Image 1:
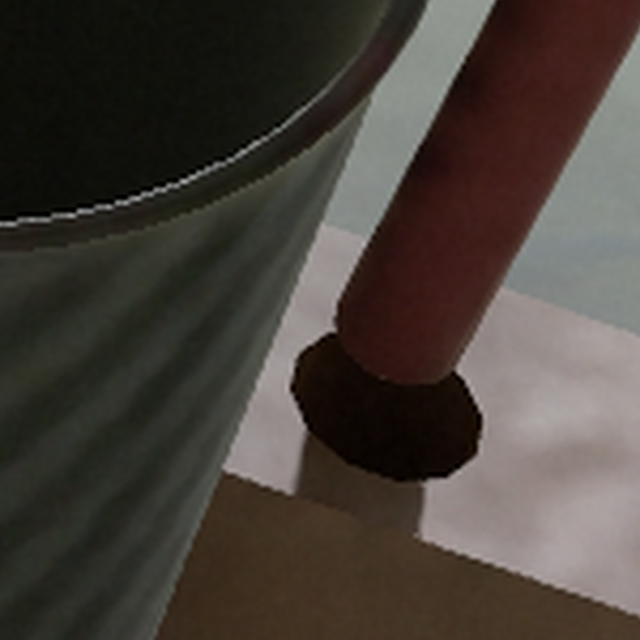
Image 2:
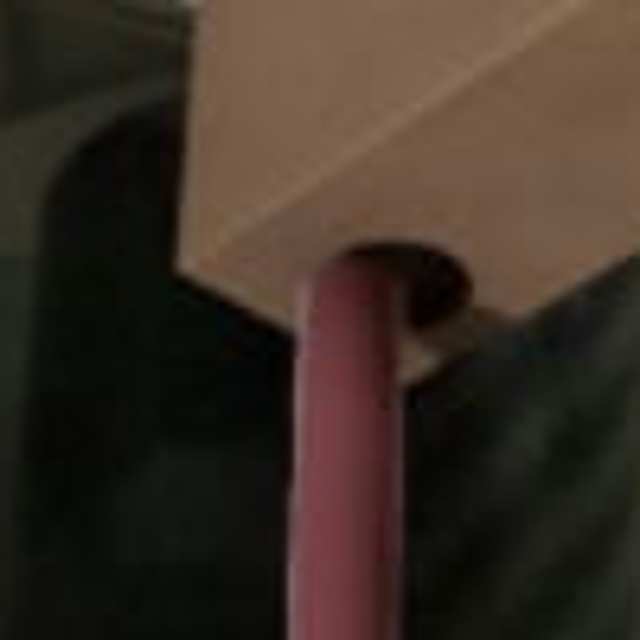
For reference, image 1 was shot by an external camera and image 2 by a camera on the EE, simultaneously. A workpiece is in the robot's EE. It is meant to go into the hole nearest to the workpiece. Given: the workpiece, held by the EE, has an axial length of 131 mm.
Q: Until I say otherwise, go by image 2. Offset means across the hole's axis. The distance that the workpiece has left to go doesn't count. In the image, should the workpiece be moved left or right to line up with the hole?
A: Right
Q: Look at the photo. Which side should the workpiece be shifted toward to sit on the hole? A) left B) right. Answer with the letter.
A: B
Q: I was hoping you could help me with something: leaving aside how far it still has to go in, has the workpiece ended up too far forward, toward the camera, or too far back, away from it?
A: forward
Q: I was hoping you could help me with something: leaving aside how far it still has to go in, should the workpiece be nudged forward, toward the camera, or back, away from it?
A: back
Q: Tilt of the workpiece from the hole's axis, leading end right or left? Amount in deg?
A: Left, 1 degree
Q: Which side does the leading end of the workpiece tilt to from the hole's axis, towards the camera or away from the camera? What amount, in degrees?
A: 0 degrees
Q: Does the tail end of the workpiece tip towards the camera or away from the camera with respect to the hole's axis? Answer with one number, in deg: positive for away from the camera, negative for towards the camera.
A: 0
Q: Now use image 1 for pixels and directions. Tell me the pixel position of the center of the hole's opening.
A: (387, 404)
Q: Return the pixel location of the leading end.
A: (391, 344)
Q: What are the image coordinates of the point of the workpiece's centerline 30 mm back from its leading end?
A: (559, 30)
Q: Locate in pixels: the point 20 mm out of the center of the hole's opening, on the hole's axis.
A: (491, 194)
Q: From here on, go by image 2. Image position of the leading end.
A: (352, 281)
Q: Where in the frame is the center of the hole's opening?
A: (396, 286)
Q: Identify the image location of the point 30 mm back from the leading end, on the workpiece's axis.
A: (344, 592)
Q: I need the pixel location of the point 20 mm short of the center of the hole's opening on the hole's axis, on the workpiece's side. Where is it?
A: (386, 490)
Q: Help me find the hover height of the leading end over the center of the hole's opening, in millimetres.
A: 1 mm
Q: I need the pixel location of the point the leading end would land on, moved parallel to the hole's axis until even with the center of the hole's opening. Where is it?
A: (353, 269)
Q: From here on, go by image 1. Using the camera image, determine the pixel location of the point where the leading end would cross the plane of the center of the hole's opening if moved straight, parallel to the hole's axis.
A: (385, 357)
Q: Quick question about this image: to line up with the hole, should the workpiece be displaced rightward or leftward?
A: It should be displaced rightward.
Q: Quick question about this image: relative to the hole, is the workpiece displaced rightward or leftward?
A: It's displaced leftward.
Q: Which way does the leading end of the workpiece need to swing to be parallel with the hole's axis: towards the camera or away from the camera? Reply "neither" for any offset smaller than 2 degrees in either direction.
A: neither
